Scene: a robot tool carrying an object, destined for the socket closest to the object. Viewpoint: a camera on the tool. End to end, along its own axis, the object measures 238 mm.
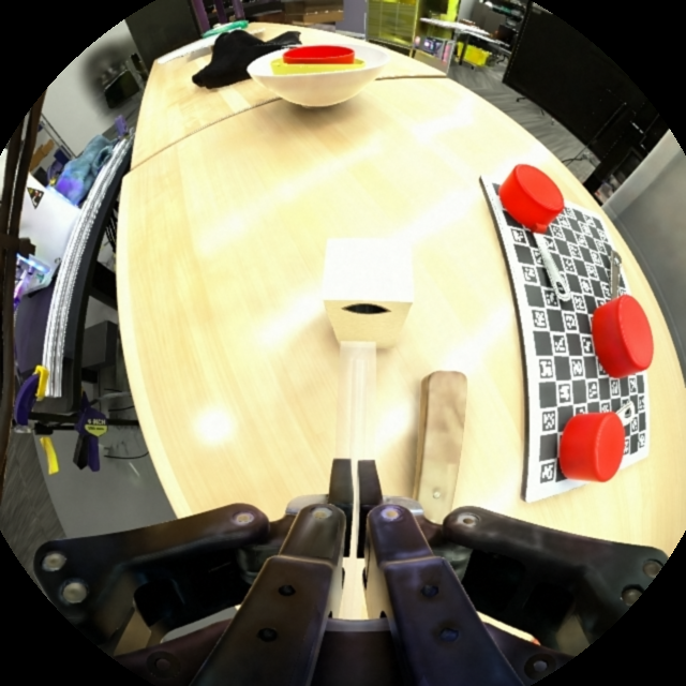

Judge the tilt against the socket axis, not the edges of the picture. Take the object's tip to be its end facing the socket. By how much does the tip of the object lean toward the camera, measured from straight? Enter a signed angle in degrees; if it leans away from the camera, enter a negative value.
14°
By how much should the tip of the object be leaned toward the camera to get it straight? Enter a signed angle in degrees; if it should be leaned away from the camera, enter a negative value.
-14°
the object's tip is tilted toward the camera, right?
yes
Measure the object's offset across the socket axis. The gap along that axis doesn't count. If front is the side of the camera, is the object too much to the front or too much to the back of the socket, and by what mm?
Too much to the front, 5 mm.
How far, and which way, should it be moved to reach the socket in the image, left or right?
3 mm right
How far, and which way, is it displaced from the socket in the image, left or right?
3 mm left
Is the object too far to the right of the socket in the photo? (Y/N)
N
